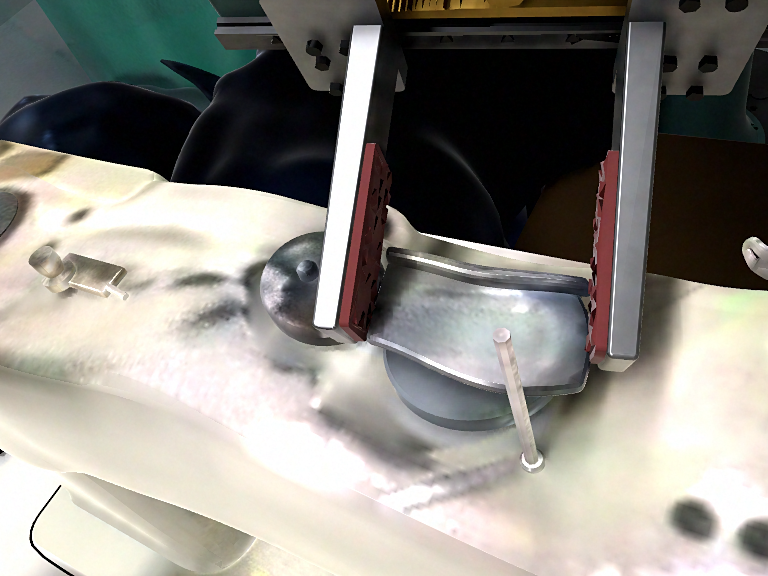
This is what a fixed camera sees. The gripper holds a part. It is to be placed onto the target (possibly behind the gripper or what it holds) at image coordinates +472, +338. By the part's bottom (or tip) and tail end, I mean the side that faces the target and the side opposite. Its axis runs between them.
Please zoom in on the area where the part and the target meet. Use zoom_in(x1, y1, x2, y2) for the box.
zoom_in(300, 150, 680, 530)
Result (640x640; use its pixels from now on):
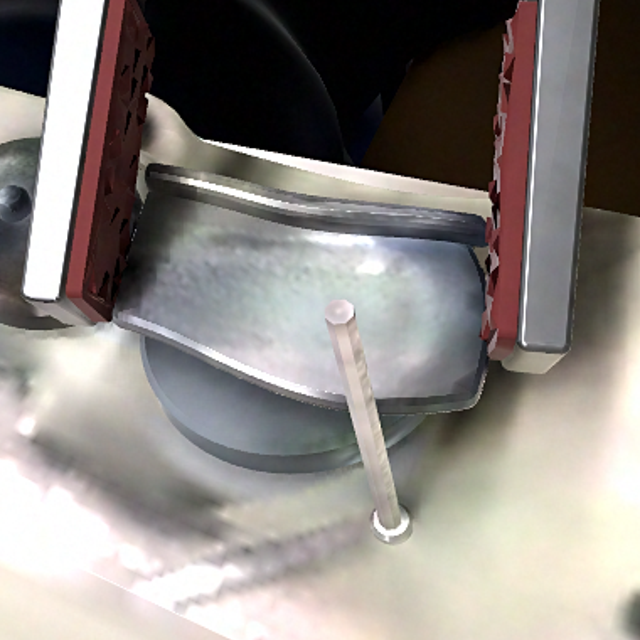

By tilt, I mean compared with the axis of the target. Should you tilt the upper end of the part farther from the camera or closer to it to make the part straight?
closer

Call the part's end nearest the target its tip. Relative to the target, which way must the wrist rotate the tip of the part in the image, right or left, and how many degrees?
Right, 9 degrees

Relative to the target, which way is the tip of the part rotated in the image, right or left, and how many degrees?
Left, 9 degrees
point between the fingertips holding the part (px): (286, 329)
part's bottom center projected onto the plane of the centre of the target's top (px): (296, 317)
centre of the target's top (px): (290, 318)
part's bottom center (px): (290, 296)
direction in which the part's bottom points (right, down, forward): [0.11, 0.71, 0.70]
